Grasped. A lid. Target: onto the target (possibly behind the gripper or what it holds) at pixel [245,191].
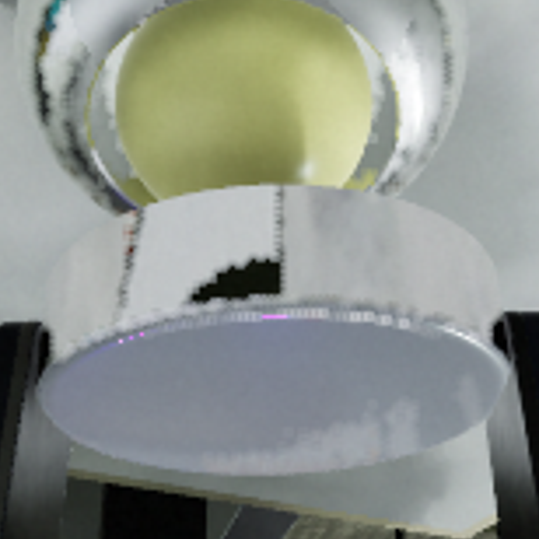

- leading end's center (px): [270, 315]
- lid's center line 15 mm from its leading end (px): [274, 414]
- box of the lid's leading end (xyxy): [45, 184, 496, 395]
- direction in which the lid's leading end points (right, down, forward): [-0.03, -0.92, 0.40]

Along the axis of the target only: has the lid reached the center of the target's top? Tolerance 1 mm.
no
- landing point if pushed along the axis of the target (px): [266, 207]
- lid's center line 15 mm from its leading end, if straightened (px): [274, 406]

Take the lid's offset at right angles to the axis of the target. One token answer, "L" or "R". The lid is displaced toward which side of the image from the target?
R

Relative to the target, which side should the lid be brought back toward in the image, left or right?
Left

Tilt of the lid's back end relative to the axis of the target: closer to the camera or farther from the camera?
farther

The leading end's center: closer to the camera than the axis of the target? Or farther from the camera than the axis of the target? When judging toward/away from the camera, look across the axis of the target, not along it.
farther
